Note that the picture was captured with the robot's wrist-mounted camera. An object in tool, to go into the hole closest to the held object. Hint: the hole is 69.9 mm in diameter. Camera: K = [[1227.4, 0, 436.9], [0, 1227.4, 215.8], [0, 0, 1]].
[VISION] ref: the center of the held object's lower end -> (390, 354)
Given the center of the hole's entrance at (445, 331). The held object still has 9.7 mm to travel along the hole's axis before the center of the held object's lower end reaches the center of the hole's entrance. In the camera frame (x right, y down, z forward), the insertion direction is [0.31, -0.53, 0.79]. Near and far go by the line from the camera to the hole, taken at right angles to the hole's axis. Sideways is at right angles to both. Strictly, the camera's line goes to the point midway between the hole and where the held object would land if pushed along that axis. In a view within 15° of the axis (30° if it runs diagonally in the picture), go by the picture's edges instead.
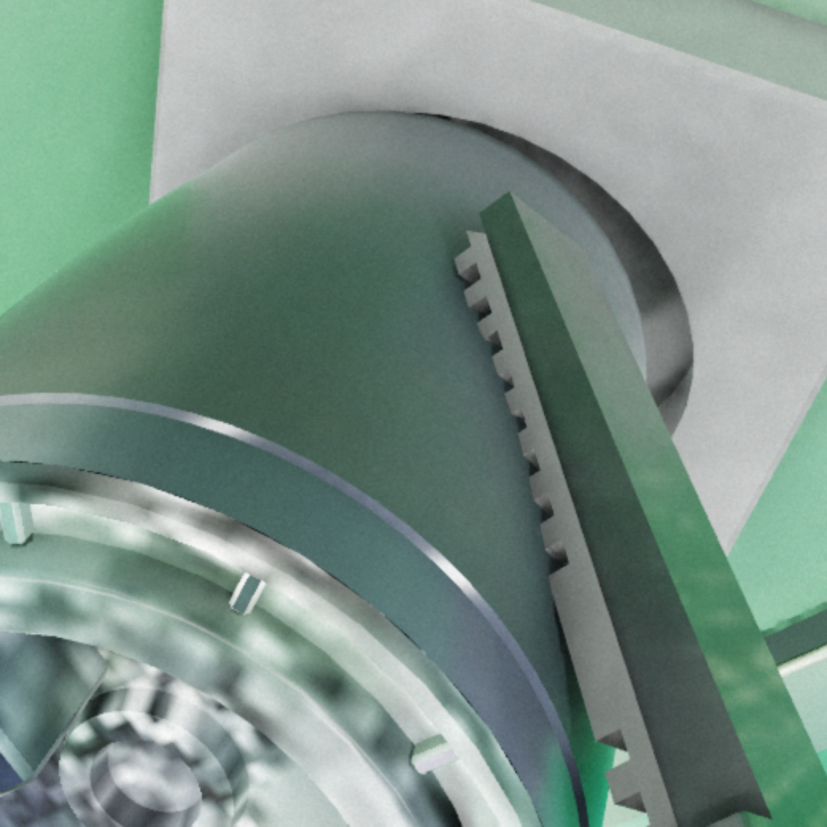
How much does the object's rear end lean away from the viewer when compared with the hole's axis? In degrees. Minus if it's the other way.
-16.8
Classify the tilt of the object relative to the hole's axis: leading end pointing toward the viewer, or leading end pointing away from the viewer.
Away
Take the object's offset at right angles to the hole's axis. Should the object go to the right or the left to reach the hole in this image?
The right
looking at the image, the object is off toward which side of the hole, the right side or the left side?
the left side
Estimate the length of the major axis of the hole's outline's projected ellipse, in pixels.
496 px
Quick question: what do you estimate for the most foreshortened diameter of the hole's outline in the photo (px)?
368 px
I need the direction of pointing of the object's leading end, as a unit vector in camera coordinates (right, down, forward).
[0.19, -0.30, 0.93]
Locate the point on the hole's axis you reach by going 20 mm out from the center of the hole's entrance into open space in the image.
(397, 424)
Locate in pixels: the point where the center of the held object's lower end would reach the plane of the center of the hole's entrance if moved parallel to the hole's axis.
(413, 312)
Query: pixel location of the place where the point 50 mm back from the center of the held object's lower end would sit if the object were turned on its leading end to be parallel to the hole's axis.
(225, 651)
